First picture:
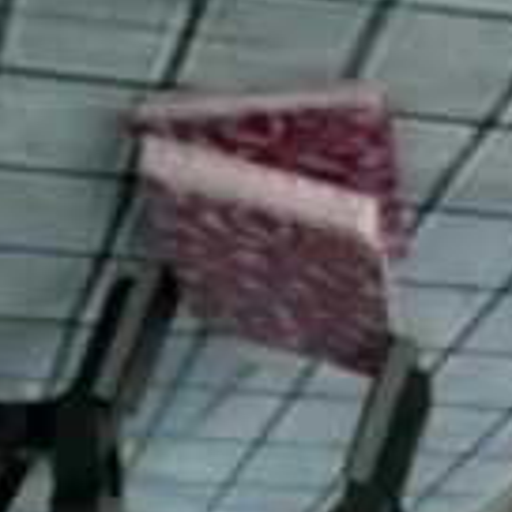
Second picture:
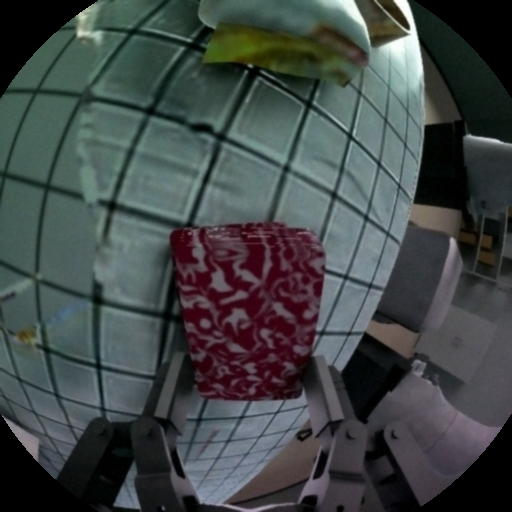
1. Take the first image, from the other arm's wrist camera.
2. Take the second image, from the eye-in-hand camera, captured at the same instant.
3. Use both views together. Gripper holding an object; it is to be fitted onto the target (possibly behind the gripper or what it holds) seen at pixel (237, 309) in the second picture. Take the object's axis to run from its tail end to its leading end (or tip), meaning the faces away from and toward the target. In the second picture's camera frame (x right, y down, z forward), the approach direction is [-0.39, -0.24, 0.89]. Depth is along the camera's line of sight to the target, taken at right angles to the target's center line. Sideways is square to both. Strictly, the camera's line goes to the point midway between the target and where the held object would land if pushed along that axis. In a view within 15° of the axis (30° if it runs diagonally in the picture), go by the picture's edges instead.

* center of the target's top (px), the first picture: x=278, y=196
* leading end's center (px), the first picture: x=280, y=249
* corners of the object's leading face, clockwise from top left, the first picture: x=137, y=131, x=379, y=199, x=404, y=351, x=198, y=290
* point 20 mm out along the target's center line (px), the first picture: x=279, y=271
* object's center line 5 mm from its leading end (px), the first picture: x=273, y=267
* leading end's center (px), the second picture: x=247, y=324
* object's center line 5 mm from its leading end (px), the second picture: x=247, y=330
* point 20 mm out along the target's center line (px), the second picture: x=251, y=330
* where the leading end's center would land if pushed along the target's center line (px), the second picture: x=238, y=310
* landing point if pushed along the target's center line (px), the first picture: x=280, y=197
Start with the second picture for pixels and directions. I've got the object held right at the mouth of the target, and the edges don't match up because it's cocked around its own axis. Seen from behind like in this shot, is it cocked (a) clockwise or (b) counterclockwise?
a
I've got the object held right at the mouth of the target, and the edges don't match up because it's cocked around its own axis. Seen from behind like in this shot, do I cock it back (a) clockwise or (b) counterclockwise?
b
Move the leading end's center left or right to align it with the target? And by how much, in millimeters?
left, 0.2 mm
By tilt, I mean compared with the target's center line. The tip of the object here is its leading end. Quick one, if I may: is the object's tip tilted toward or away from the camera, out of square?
Away
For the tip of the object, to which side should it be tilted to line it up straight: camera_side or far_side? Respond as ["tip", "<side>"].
["tip", "camera_side"]
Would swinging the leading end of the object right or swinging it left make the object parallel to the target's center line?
left
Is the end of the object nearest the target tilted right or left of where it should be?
right
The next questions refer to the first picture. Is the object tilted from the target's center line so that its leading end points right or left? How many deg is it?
right, 21 degrees
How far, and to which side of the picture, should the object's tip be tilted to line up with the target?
21° to the left
